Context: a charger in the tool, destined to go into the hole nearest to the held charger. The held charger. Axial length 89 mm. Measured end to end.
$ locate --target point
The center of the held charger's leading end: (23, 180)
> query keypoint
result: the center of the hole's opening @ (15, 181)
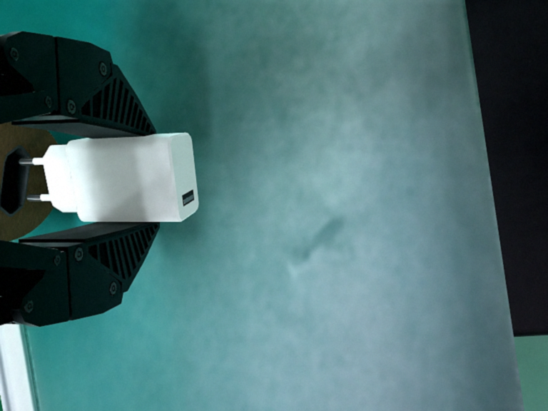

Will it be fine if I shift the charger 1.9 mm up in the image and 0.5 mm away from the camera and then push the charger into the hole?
Not yet. That move goes the wrong way. Tilt the charger's rear end 14.5 degrees down in the image, pivoting on its leading end. Move the charger 1.9 mm down in the image and 0.5 mm away from the camera. Then slide it straight in.

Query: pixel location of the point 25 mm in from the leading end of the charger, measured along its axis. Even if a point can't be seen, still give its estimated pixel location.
(66, 179)

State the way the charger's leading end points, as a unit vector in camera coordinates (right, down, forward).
[-0.98, 0.01, 0.22]

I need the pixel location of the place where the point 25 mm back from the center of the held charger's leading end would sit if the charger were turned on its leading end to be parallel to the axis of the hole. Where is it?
(62, 191)

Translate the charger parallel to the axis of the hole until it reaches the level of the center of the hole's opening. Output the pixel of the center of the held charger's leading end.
(15, 177)
